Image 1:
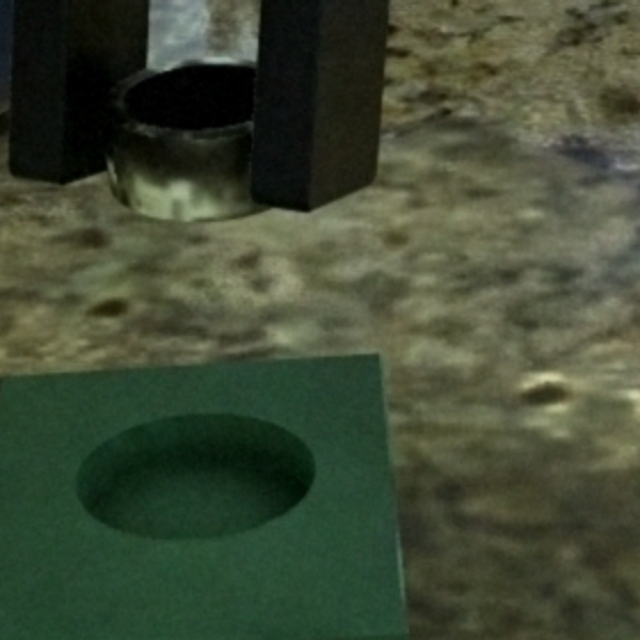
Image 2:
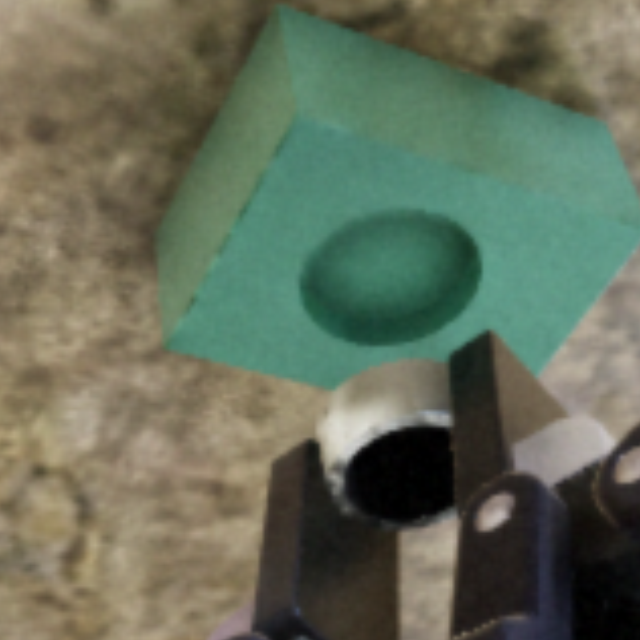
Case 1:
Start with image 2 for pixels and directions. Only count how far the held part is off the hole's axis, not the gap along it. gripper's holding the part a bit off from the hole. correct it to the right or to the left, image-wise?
to the right

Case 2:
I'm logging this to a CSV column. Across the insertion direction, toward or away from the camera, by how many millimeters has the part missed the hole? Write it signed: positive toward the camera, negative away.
7.8
